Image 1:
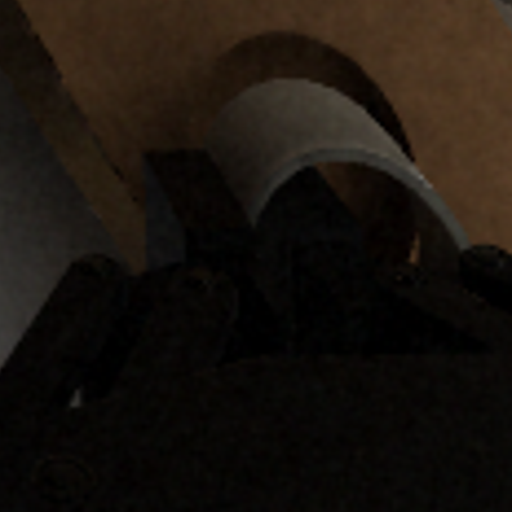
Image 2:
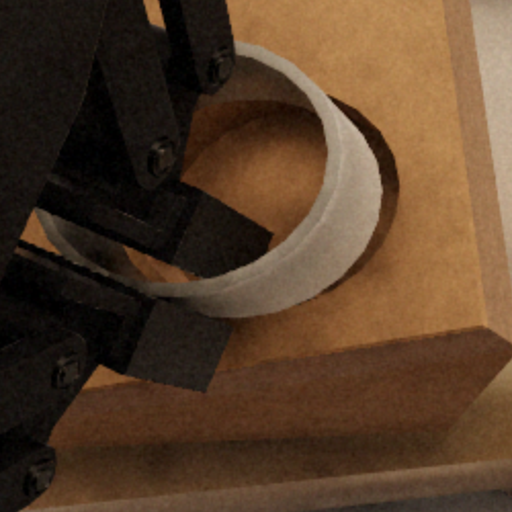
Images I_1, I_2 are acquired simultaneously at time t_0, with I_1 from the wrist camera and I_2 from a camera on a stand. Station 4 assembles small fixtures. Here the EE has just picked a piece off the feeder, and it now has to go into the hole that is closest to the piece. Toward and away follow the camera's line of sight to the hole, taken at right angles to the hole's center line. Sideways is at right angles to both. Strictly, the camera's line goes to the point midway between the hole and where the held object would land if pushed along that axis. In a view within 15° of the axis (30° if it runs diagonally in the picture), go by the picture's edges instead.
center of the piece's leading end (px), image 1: (310, 220)
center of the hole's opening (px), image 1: (303, 172)
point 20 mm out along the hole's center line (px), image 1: (359, 253)
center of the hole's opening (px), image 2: (262, 197)
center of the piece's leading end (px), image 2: (240, 201)
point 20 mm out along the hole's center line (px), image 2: (197, 157)
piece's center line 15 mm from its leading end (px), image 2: (191, 171)
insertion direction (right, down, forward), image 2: [0.27, 0.16, 0.95]
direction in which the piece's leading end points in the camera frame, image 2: [0.24, 0.16, 0.96]
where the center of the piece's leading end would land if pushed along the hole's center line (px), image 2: (266, 217)
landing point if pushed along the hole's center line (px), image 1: (288, 185)

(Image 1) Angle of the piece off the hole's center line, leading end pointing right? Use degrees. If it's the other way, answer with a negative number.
-1

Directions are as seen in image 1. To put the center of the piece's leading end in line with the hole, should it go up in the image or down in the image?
up
